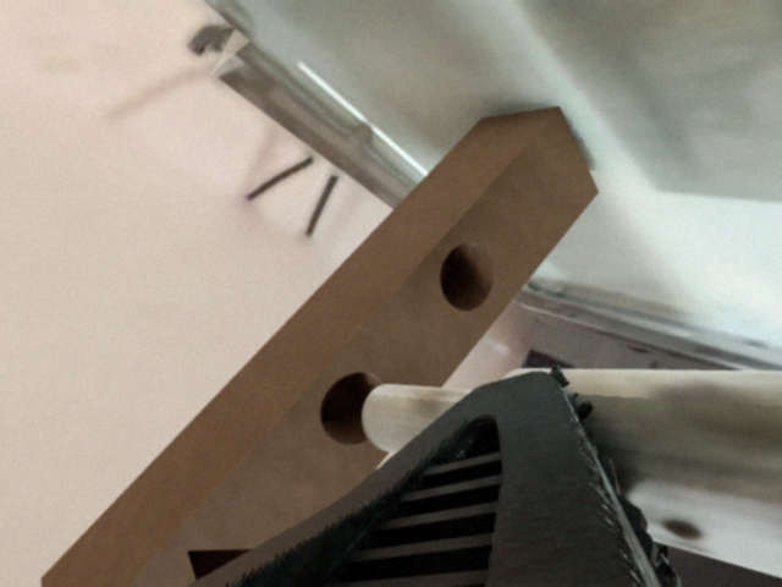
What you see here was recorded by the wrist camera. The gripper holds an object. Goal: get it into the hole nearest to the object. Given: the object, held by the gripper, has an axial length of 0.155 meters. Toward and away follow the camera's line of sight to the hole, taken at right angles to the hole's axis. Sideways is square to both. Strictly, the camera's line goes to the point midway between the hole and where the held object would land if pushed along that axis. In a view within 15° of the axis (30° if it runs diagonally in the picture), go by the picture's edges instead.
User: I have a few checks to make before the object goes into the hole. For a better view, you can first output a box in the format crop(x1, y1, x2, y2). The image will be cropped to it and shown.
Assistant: crop(280, 310, 480, 510)
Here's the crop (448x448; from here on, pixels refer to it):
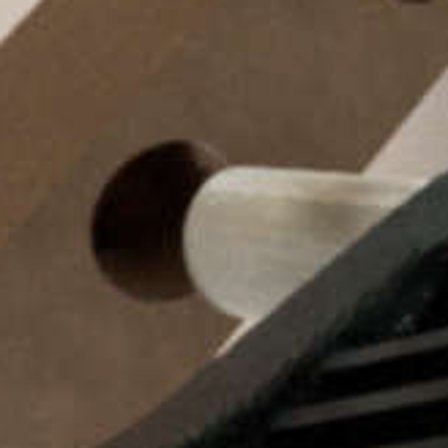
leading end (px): (242, 241)
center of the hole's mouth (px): (168, 223)
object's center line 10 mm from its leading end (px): (298, 248)
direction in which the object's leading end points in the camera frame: [-0.59, 0.10, 0.80]
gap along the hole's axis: 25.5 mm
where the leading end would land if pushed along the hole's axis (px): (134, 173)
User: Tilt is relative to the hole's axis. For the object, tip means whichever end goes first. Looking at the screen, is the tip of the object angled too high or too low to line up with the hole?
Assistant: Too low
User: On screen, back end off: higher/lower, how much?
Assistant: Higher, 13.8°
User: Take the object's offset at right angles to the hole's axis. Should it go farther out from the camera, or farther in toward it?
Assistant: Farther out from the camera, 8.9 mm.
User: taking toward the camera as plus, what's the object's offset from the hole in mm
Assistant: +8.9 mm
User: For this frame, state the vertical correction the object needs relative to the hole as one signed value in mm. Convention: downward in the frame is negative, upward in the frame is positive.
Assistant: -2.9 mm
